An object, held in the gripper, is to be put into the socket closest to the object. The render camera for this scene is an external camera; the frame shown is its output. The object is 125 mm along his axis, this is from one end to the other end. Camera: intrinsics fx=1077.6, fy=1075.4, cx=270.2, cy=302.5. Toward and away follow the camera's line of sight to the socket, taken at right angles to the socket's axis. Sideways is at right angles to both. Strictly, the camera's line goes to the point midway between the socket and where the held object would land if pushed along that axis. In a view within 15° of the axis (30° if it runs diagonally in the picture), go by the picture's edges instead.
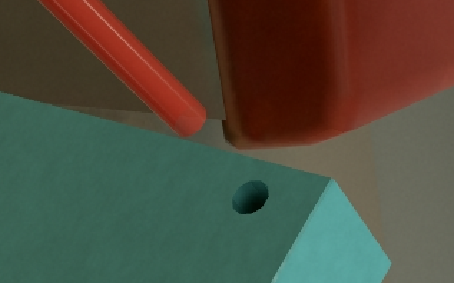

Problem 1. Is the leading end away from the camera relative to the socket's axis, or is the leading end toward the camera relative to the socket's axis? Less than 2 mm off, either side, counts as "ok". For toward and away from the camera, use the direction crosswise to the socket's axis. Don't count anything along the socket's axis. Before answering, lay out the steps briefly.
Leading end at (190, 121), socket at (250, 197)
Gap along the axis ≈ 27.0 mm
Pushed straight in, it lands at (270, 219)
Its miss has a component of 30.5 px toward the camera
Scale that way ≈ 4.46 px/mm
Offset = 30.5 / 4.46 = 6.8 mm
=> toward
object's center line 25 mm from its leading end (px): (78, 9)
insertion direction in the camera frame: [0.42, 0.46, 0.78]
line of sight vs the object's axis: 51°
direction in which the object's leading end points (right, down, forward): [0.51, 0.43, 0.74]
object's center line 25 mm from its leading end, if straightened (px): (93, 2)
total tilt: 5°
